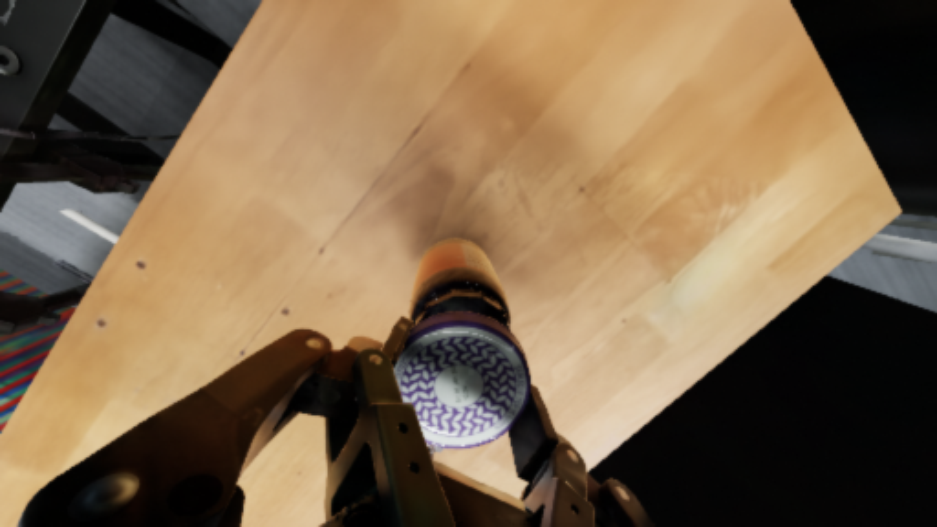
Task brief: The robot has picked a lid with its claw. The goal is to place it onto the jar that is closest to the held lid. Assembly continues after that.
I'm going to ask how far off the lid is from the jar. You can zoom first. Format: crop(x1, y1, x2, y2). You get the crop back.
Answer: crop(280, 250, 540, 510)
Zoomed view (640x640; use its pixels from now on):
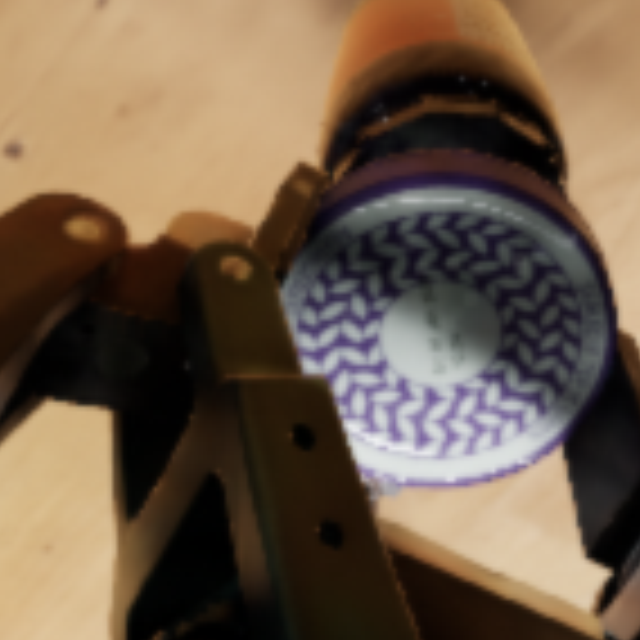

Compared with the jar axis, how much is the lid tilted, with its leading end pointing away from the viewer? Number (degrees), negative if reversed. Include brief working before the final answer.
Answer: If it were straight, the lid would be seen about 39° from end-on
It's seen about 34° from end-on
Its rear end leans 39 - 34 = 5° toward the viewer, so its leading end points away from the viewer
So: 5

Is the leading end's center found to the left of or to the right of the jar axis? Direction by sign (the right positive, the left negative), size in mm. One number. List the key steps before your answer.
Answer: Leading end at [441, 307], jar at [449, 221]
Gap along the axis ≈ 36.3 mm
Pushed straight on, it lands at [433, 208]
Its miss has a component of 15.1 px to the left
Scale that way ≈ 4.06 px/mm
Offset = 15.1 / 4.06 = 3.7 mm
So: -3.7

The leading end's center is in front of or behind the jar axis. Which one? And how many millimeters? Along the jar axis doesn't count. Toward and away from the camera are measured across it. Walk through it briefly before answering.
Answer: Leading end at [441, 307], jar at [449, 221]
Gap along the axis ≈ 36.3 mm
Pushed straight on, it lands at [433, 208]
Its miss has a component of 14.8 px toward the viewer
Scale that way ≈ 3.54 px/mm
Offset = 14.8 / 3.54 = 4.2 mm
So: in front, 4.2 mm

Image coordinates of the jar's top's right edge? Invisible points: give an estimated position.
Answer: [569, 208]

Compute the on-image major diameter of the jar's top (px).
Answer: 241 px

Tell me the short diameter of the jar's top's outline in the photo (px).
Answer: 207 px

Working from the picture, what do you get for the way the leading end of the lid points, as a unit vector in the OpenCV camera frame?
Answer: [-0.03, -0.22, 0.98]

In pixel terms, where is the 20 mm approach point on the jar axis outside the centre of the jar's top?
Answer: [455, 272]

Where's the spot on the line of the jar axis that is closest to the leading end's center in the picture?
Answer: [461, 323]

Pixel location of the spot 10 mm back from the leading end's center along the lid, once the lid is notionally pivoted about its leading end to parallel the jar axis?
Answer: [443, 344]
